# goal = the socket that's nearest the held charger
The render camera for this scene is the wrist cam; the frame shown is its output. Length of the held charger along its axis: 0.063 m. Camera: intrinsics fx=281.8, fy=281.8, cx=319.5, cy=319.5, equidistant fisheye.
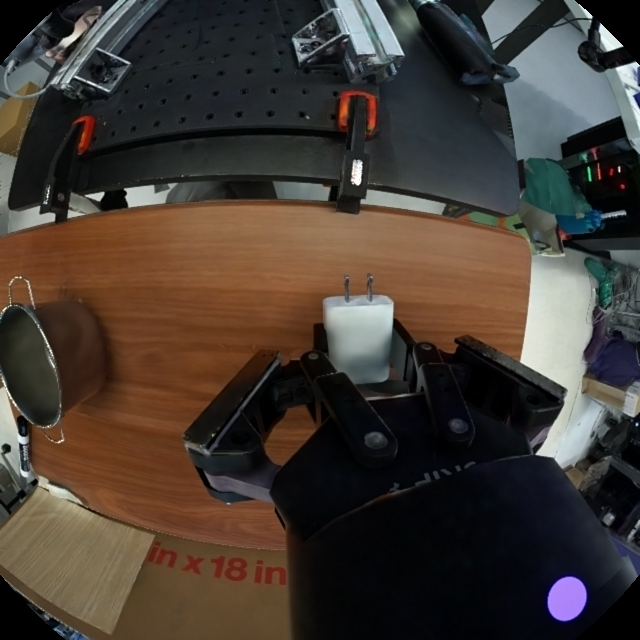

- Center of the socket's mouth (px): (394, 386)
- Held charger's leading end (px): (357, 374)
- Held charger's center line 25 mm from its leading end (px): (357, 337)
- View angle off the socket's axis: 71°
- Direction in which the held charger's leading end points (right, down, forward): [0.04, 0.94, 0.33]
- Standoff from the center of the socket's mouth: 4 mm
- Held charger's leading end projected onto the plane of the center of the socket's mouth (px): (356, 381)
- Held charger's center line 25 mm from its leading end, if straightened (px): (363, 335)
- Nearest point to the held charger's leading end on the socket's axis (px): (396, 379)

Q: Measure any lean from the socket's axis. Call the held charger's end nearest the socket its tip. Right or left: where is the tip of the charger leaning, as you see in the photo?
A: right

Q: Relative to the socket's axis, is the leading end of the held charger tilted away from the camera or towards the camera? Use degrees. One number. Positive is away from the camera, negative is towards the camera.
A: 13

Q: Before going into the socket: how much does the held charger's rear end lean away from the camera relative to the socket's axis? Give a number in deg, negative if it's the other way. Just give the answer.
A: -13
